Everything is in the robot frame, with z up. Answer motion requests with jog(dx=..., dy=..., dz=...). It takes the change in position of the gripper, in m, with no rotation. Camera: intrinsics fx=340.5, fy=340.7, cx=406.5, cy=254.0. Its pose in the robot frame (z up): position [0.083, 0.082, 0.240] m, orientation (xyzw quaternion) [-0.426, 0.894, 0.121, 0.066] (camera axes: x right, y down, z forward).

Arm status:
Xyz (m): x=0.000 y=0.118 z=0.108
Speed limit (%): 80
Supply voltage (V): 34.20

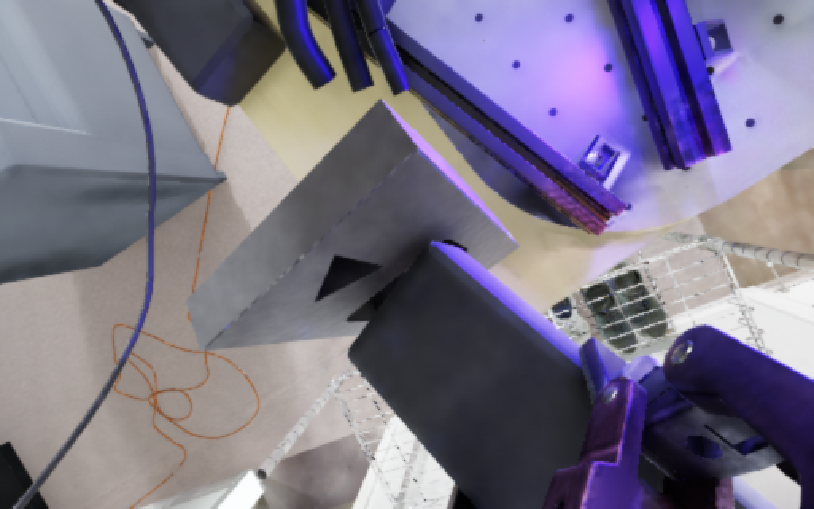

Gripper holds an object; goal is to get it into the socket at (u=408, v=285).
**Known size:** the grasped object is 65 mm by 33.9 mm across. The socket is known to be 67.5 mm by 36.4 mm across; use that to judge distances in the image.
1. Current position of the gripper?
x=0.000 y=0.118 z=0.108
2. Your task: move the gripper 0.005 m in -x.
jog(dx=-0.005, dy=0.000, dz=0.000)
